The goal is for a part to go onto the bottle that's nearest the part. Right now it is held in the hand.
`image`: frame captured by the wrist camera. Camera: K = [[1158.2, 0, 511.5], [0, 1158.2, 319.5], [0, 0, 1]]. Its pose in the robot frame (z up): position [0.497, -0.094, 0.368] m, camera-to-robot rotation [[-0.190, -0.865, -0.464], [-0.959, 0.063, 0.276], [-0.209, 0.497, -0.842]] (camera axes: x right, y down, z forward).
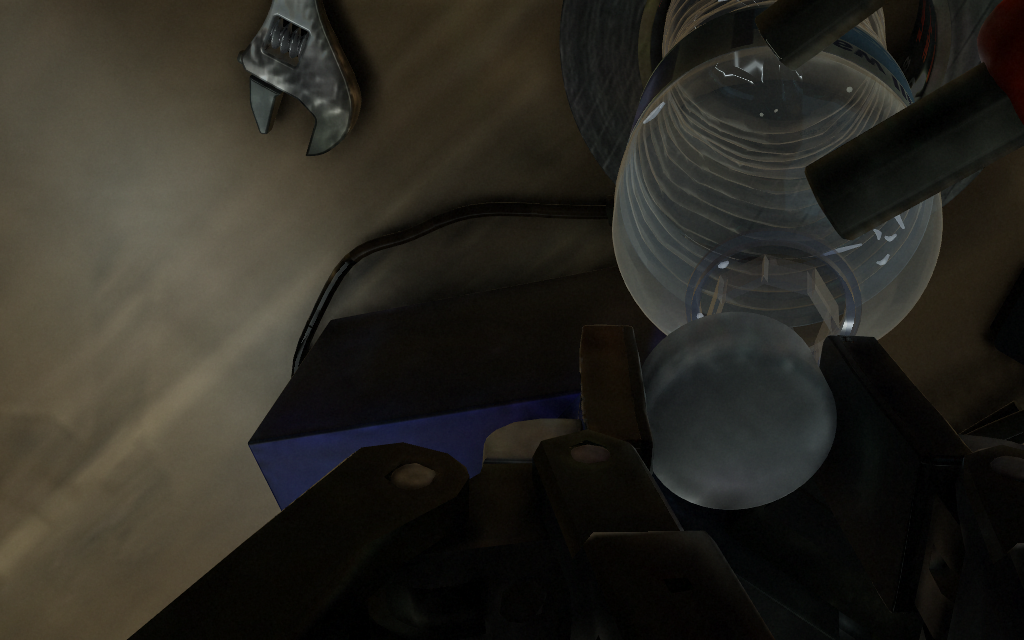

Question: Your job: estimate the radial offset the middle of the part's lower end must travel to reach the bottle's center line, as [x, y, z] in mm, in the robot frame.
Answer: [-6.9, -4.9, 0.0]
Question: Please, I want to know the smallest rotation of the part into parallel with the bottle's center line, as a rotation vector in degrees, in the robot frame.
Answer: [-12, 2, 0]
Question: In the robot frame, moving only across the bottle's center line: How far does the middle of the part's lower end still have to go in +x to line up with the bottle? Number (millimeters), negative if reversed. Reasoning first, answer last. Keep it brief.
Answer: Move right ≈ 5.9 mm, along [-0.15, -0.99, 0.00]
Move away from the camera ≈ 6.1 mm, along [-0.99, 0.15, 0.00]
x: 5.9 × -0.15 + 6.1 × -0.99 = -6.9 mm
=> -6.9
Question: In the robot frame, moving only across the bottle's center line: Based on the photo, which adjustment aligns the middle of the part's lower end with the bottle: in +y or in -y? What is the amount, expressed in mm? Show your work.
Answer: Move right ≈ 5.9 mm, along [-0.15, -0.99, 0.00]
Move away from the camera ≈ 6.1 mm, along [-0.99, 0.15, 0.00]
y: 5.9 × -0.99 + 6.1 × 0.15 = -4.9 mm
=> -y, 4.9 mm
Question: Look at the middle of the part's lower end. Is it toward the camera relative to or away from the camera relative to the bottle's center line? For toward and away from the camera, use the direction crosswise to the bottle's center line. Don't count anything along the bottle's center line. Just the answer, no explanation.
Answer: Toward
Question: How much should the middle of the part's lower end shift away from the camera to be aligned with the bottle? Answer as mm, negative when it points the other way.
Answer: 6.1
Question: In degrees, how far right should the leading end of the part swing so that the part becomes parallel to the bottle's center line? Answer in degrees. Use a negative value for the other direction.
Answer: 12
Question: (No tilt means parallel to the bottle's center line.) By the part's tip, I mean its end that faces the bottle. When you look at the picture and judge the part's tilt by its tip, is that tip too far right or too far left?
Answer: The tip is too far left.
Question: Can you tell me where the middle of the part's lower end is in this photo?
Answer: [726, 393]
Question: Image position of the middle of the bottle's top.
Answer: [770, 334]
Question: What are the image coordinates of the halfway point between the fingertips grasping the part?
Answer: [721, 390]
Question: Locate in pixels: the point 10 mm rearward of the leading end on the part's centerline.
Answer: [737, 434]
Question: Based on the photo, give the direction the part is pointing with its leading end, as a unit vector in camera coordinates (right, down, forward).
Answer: [0.00, -0.51, 0.86]
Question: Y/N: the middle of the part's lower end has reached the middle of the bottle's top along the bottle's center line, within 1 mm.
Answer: No
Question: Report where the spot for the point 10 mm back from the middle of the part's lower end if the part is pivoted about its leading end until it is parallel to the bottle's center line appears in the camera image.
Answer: [722, 433]
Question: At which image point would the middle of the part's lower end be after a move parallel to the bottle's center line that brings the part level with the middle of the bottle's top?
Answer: [735, 299]
